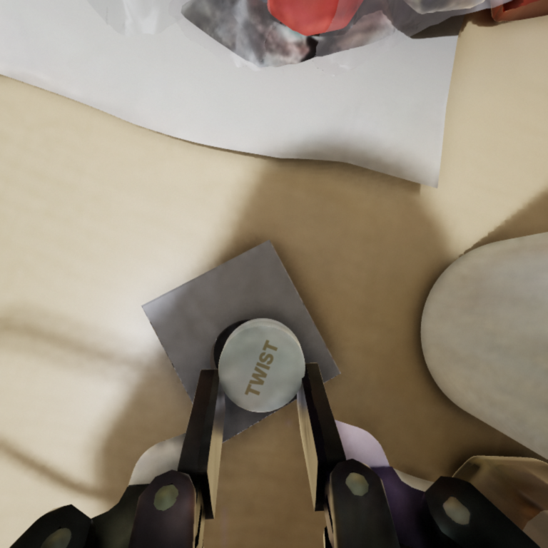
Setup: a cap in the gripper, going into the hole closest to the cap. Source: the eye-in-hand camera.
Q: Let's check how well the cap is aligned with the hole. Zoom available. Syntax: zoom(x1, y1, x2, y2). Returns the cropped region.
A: zoom(170, 270, 350, 450)
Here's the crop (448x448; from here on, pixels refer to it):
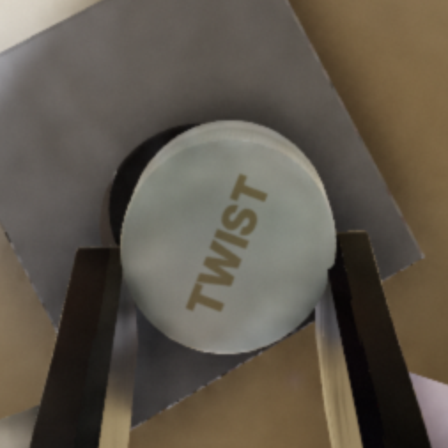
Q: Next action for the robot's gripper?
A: Tilt the cap's back end 3.4 degrees right, pivoting on its leading end. Shift the cap 5 mm left and 1 mm down in the image. Then push it straight in.
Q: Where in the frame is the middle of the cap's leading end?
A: [229, 215]
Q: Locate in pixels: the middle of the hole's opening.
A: [199, 220]
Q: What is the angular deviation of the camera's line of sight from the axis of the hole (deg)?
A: 13.2 degrees
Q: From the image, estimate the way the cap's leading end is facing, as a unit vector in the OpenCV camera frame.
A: [-0.03, 0.09, 1.00]
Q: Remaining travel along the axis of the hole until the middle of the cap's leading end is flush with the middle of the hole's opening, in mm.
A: Unclear from nearly end-on: about 0 to 9 mm. A look from the side would help.
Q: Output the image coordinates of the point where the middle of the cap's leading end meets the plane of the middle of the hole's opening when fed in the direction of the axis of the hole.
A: [228, 212]
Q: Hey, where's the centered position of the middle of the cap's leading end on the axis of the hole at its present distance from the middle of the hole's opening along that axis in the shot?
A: [199, 223]
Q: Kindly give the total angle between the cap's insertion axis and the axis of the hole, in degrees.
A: 3.7 degrees
